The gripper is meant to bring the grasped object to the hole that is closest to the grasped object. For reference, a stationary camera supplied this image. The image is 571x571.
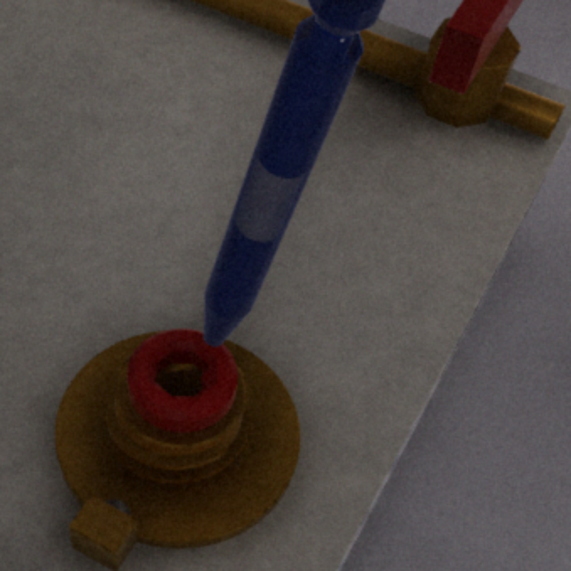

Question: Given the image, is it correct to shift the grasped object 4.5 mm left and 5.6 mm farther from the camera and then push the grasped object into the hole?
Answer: Not yet. That move goes the wrong way. Swing the grasped object's upper end 9° left, pivoting on its leading end. Move the grasped object 4.5 mm left and 5.6 mm closer to the camera. Then guide it straight in.
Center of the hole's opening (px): (183, 369)
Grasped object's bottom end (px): (213, 338)
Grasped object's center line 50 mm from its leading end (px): (308, 95)
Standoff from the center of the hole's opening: 1.4 mm
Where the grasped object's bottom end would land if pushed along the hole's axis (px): (212, 343)
